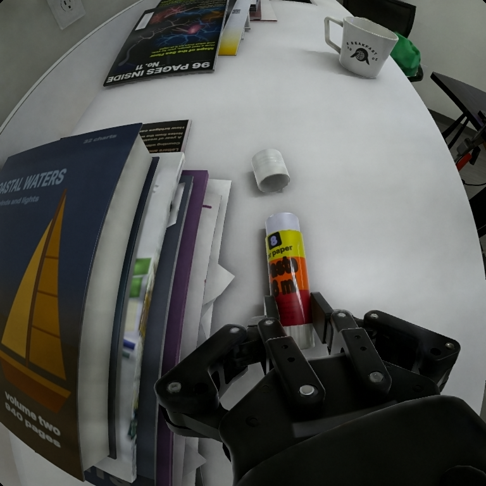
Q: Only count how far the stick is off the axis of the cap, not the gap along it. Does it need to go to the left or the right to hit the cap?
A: right
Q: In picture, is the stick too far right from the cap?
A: No
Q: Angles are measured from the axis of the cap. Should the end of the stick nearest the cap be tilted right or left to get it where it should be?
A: left
